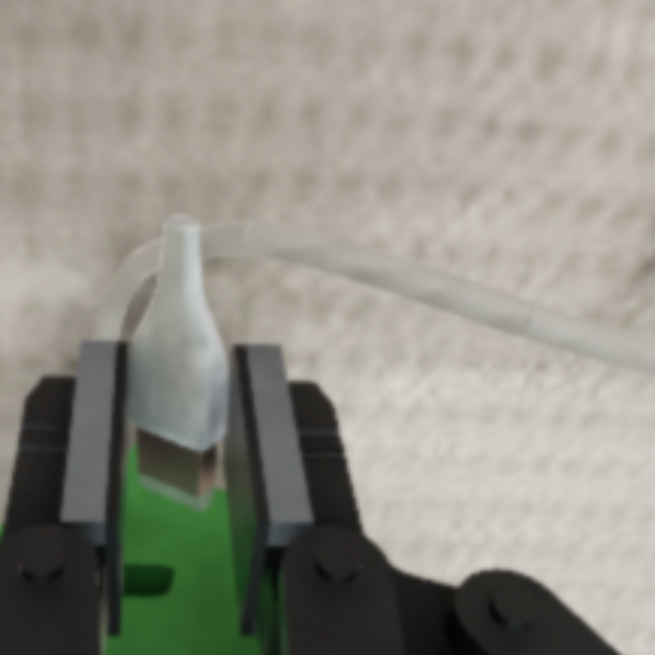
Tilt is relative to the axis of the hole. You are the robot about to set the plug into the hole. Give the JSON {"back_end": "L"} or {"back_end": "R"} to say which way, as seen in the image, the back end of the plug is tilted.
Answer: {"back_end": "R"}
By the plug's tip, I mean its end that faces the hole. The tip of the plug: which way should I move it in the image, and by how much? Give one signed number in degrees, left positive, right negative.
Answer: -6°
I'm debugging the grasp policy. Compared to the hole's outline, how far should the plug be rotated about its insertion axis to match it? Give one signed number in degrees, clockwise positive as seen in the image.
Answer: -29°
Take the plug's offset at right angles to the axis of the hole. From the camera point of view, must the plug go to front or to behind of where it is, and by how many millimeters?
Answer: To front, 1.2 mm
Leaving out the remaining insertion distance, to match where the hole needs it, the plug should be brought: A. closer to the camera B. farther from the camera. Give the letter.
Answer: A
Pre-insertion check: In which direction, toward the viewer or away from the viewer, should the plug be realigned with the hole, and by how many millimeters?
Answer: Toward the viewer, 1.2 mm
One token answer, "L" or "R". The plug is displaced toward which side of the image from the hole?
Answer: R
